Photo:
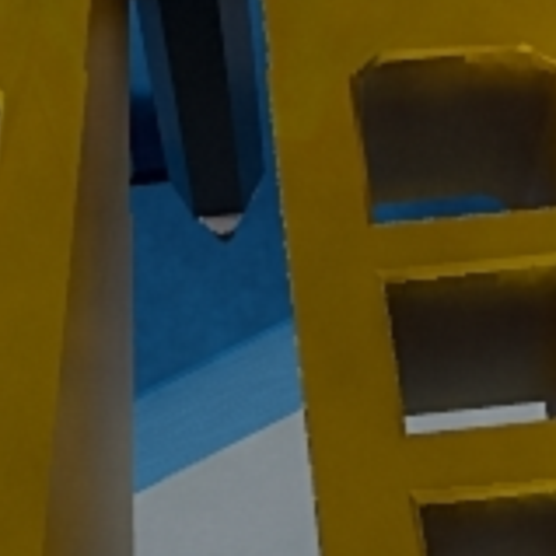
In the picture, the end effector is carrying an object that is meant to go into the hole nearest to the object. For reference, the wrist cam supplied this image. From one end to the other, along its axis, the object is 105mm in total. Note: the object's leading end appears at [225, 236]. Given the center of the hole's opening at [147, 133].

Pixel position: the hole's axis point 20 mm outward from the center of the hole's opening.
[133, 62]
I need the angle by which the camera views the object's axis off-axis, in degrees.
20
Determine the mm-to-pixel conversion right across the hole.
11.5
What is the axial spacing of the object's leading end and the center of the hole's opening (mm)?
5.4
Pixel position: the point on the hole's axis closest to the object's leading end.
[144, 115]
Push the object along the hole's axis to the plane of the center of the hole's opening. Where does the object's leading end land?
[227, 251]
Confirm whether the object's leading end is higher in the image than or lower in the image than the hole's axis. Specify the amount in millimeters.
10.0 mm lower
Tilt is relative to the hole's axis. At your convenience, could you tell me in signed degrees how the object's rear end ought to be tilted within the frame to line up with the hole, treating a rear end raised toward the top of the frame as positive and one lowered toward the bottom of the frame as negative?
-7°
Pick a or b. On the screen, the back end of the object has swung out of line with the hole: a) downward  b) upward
b
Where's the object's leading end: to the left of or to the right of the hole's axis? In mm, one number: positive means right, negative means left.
7.5
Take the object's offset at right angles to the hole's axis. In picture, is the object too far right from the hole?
Yes
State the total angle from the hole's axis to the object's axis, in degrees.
7
